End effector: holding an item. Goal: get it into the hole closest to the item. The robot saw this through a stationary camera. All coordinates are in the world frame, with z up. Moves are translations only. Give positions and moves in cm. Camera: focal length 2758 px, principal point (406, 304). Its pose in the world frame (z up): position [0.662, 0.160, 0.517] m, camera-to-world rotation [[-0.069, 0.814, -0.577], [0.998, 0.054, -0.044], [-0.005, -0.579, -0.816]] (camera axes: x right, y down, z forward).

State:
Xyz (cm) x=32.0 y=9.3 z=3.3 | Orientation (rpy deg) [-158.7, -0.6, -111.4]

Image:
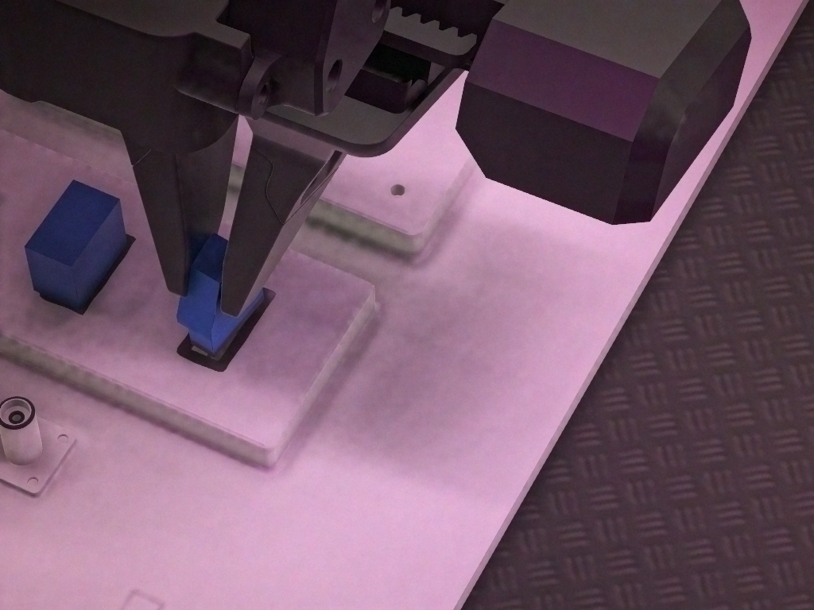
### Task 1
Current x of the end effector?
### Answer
32.0 cm
